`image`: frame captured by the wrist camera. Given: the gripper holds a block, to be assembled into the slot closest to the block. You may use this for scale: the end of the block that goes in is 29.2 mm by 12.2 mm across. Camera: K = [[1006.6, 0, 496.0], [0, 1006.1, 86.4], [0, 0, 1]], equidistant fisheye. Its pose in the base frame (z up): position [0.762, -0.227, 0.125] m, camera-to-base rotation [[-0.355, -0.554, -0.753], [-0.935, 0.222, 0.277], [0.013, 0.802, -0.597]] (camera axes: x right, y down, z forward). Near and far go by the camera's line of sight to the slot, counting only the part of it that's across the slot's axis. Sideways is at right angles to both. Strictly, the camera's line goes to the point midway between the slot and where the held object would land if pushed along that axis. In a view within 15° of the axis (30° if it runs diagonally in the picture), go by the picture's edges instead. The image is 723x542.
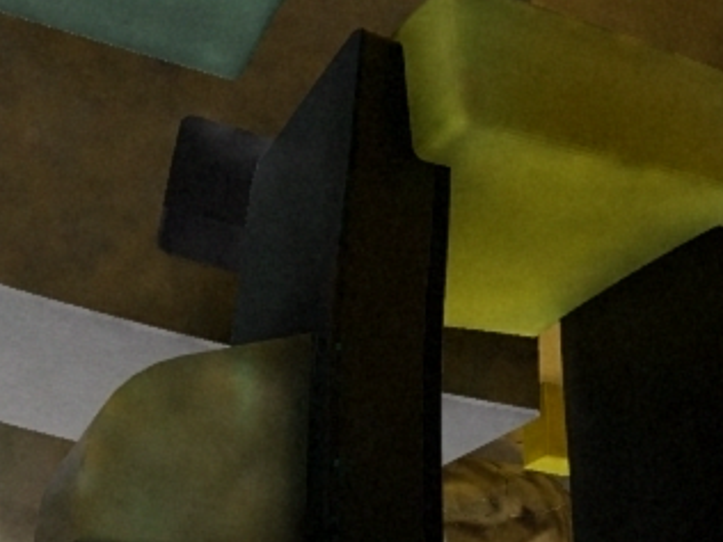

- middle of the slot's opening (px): (328, 222)
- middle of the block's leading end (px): (402, 266)
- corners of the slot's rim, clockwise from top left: (183, 108), (476, 197), (474, 330), (153, 250)
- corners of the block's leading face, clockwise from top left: (261, 181), (520, 233), (533, 341), (260, 304)
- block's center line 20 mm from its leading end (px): (523, 172)
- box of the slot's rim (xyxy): [153, 108, 476, 330]
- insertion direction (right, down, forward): [-0.49, 0.53, 0.70]
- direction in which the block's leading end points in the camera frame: [-0.54, 0.50, 0.67]
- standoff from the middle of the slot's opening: 4.8 mm
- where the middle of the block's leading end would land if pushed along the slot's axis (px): (382, 285)

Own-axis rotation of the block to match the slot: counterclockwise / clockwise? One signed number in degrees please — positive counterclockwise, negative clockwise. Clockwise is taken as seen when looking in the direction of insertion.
-7.0

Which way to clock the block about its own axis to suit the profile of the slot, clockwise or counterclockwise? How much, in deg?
7.0 deg clockwise

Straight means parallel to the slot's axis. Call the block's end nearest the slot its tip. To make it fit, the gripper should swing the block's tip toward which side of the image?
Right

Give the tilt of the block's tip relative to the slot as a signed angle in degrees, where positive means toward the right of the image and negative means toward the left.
-3.1°

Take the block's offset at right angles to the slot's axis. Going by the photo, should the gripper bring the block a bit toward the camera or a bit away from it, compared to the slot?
A bit away from the camera, 1.1 mm.

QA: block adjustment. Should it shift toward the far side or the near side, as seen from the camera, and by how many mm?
Far side, 1.1 mm

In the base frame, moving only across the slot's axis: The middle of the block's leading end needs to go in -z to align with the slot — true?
yes

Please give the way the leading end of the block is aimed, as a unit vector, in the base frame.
[-0.59, 0.81, 0.00]

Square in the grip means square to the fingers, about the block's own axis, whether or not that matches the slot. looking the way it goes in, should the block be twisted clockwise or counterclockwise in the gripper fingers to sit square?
clockwise

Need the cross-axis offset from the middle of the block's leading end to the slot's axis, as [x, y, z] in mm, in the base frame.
[4.6, 3.9, -5.5]

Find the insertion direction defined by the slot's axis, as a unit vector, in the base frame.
[-0.64, 0.77, 0.00]
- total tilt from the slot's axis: 3.7 deg
